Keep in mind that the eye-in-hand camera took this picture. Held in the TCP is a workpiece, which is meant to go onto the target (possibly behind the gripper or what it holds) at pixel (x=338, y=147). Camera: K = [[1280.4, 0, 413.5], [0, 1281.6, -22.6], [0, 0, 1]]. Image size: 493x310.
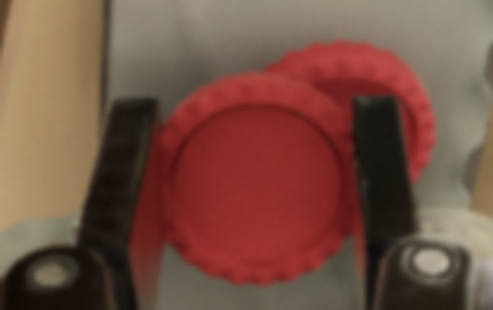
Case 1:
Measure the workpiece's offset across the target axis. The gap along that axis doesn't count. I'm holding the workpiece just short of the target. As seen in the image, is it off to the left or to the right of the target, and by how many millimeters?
To the left, 13 mm

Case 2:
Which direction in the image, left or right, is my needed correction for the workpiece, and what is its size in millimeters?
Right, 13 mm

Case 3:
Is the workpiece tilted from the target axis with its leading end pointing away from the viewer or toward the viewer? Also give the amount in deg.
17.8° away

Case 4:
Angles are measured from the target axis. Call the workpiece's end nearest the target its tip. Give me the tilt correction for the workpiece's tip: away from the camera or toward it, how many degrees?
Toward the camera, 17.8°

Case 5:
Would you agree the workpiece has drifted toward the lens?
Yes

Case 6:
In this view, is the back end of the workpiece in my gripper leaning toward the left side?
Yes

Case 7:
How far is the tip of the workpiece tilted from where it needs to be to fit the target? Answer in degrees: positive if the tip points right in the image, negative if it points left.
+4.8°

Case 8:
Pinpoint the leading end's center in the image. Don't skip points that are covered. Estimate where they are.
[258, 171]

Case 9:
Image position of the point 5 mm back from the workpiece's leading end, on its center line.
[257, 183]

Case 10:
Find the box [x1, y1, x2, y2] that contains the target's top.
[236, 61, 436, 226]

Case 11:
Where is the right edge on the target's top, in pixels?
[436, 123]

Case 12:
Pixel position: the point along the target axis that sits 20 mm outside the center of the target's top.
[360, 230]

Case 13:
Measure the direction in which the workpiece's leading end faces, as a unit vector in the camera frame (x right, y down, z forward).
[-0.08, -0.23, 0.97]

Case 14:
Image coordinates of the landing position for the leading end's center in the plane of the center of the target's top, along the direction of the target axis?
[255, 150]

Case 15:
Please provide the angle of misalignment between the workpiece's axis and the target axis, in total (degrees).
18.4
